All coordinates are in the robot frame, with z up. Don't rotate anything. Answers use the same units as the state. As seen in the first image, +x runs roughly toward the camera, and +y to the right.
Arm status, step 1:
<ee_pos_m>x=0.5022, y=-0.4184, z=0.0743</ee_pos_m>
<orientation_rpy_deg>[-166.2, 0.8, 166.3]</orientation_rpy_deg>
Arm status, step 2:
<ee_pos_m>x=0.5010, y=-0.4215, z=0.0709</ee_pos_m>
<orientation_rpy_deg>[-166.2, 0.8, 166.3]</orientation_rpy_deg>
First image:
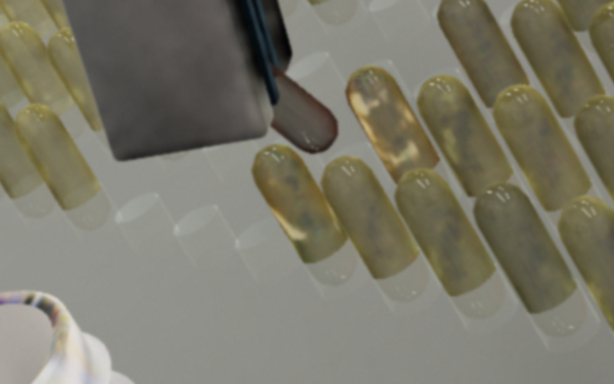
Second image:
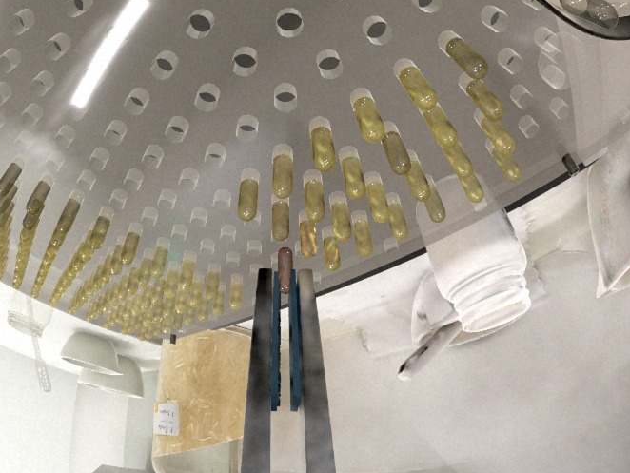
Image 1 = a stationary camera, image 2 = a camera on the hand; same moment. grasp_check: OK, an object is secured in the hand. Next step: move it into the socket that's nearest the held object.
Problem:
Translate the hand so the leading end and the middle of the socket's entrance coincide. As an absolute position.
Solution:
x=0.4985, y=-0.4210, z=0.0674
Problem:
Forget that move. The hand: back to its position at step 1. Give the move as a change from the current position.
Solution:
x=0.0012, y=0.0031, z=0.0034
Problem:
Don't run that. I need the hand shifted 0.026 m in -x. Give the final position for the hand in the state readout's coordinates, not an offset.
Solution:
x=0.4750, y=-0.4215, z=0.0709
